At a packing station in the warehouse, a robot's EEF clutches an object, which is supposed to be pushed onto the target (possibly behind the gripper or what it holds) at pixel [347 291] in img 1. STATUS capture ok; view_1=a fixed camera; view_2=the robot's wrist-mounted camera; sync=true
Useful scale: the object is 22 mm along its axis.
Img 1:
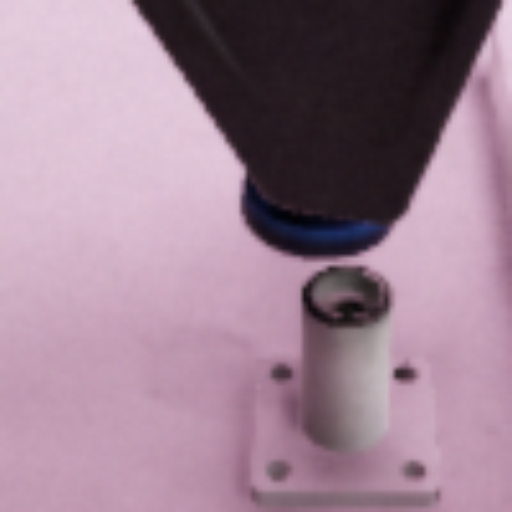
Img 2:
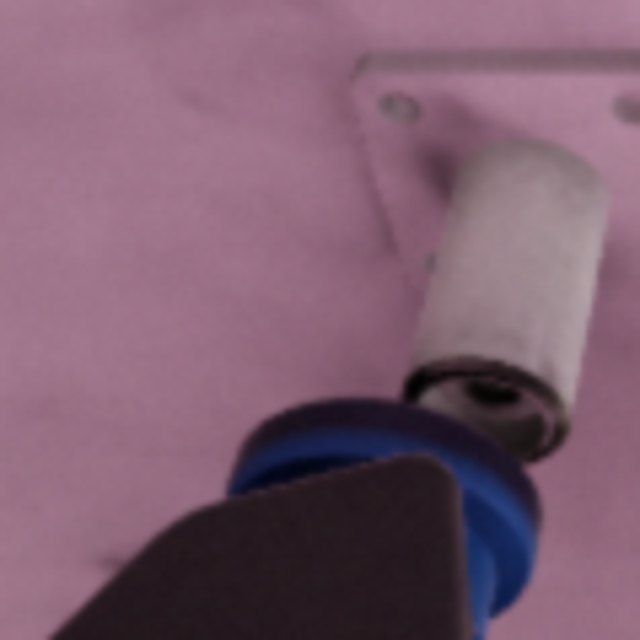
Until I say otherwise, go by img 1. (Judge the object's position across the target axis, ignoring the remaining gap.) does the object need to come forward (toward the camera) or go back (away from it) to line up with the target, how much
forward, 3.0 mm
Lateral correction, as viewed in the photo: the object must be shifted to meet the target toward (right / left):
Right
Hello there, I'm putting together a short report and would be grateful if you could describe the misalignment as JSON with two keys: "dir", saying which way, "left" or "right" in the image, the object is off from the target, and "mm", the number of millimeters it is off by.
{"dir": "left", "mm": 2.8}
